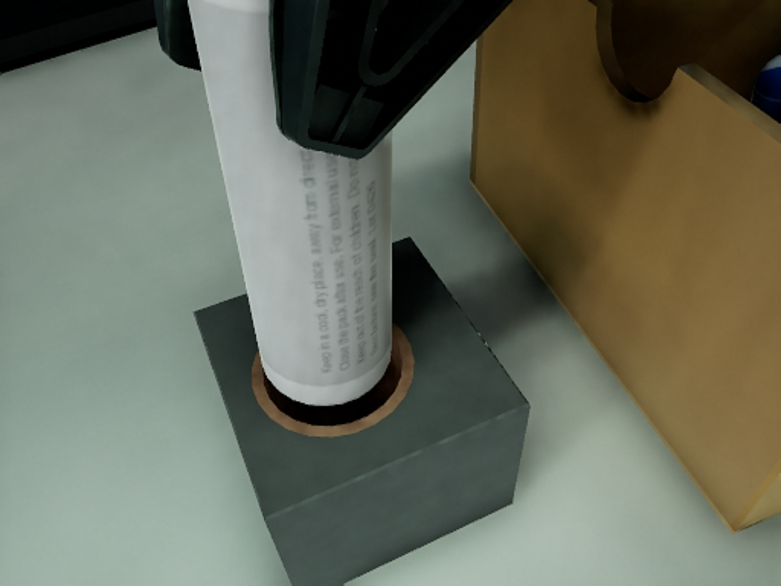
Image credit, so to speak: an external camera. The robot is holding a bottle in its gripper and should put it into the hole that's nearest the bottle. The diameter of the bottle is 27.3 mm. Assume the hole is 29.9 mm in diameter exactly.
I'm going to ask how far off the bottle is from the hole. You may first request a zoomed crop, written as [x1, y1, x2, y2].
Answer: [130, 10, 570, 450]
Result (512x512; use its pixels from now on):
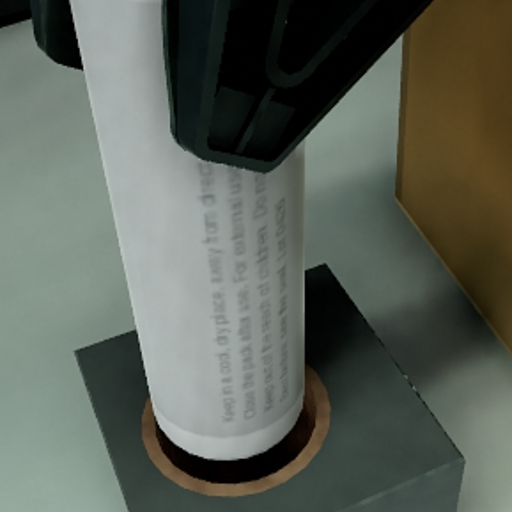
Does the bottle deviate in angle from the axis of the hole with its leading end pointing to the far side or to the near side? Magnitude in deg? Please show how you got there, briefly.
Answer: If it were straight, the bottle would be seen about 38° from end-on
It's seen about 40° from end-on
Its top leans 40 - 38 = 2° to the far side, so its leading end points to the near side
Final answer: Near side, 2°
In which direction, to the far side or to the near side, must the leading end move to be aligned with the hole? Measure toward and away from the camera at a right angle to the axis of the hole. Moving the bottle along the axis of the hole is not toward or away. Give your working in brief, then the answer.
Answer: Leading end at (229, 404), hole at (236, 413)
Gap along the axis ≈ 1.2 mm
Pushed straight in, it lands at (230, 408)
Its miss has a component of 5.9 px to the far side
Scale that way ≈ 4.31 px/mm
Offset = 5.9 / 4.31 = 1.4 mm
Final answer: Near side
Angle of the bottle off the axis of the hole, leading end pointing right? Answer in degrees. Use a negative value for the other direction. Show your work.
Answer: Leading end at (229, 404)
30 mm back along its center line: (217, 282)
If it were straight, that would be at (207, 288)
The difference has a component of 10.9 px right
At about 6.38 px/mm, that's 10.9 / 6.38 = 1.7 mm
Its top leans asin(1.7 / 30) = 3° that way, so its leading end points left
Final answer: -3
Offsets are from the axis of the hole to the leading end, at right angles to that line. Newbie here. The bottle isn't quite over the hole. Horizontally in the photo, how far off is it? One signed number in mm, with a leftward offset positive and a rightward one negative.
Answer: +0.8 mm
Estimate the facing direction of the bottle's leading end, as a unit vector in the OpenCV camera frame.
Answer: [0.00, 0.71, 0.71]
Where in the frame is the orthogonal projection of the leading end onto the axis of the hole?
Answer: (235, 409)
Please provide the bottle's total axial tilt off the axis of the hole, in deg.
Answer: 4°
